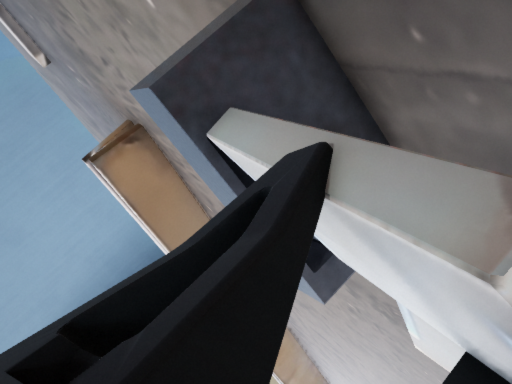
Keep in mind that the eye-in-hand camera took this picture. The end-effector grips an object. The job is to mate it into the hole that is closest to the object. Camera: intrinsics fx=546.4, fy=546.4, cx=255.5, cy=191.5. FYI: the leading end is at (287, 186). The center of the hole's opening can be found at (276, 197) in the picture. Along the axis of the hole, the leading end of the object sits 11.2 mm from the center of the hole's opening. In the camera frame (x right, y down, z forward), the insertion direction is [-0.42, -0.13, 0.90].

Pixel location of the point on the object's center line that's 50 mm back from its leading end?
(342, 216)
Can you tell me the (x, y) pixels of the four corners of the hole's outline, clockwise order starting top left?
(205, 137), (234, 111), (338, 249), (314, 273)
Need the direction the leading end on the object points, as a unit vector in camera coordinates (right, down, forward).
[-0.29, -0.20, 0.94]
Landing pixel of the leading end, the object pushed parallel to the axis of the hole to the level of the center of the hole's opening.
(274, 183)
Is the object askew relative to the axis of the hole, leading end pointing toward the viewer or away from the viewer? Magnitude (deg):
away, 7°
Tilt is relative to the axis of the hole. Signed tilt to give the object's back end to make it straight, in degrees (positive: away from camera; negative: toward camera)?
+7°
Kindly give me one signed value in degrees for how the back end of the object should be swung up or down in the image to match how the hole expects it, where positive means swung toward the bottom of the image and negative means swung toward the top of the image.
-6°
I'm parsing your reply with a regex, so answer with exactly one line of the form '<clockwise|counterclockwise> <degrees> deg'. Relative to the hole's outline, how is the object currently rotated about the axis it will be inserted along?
counterclockwise 8 deg
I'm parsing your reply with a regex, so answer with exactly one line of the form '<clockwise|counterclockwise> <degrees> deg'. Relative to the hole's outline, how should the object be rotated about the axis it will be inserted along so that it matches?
clockwise 8 deg
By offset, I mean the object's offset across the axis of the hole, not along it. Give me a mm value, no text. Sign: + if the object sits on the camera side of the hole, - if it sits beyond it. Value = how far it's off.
3
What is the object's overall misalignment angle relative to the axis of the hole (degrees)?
9°
